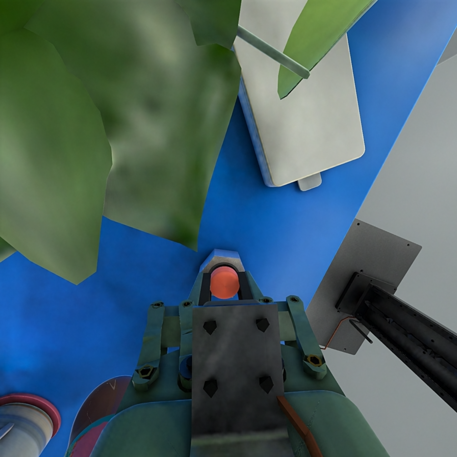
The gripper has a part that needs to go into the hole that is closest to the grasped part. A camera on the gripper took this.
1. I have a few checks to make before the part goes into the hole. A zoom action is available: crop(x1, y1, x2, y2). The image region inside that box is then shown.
crop(190, 220, 290, 320)
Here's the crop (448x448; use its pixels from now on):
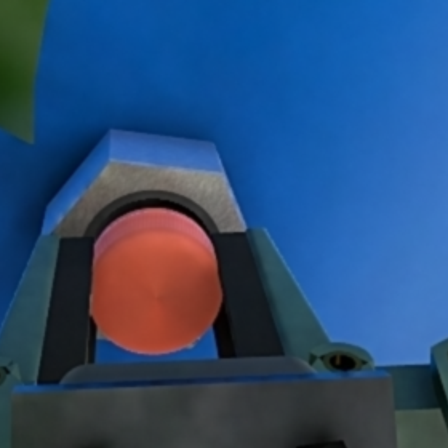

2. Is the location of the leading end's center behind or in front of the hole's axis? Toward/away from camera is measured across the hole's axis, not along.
in front

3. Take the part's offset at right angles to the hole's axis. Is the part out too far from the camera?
No

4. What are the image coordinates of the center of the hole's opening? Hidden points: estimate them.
(151, 257)

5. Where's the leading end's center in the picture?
(152, 263)

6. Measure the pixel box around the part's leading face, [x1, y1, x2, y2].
[90, 205, 213, 319]

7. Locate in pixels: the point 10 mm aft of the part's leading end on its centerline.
(154, 285)

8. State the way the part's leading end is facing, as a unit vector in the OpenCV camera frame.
[-0.08, -0.20, 0.98]

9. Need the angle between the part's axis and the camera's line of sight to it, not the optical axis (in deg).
27°

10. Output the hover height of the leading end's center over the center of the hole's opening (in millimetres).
11.3 mm

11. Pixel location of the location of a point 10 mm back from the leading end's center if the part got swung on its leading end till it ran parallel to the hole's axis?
(154, 286)

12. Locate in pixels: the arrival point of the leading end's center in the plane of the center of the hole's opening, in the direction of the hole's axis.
(150, 240)
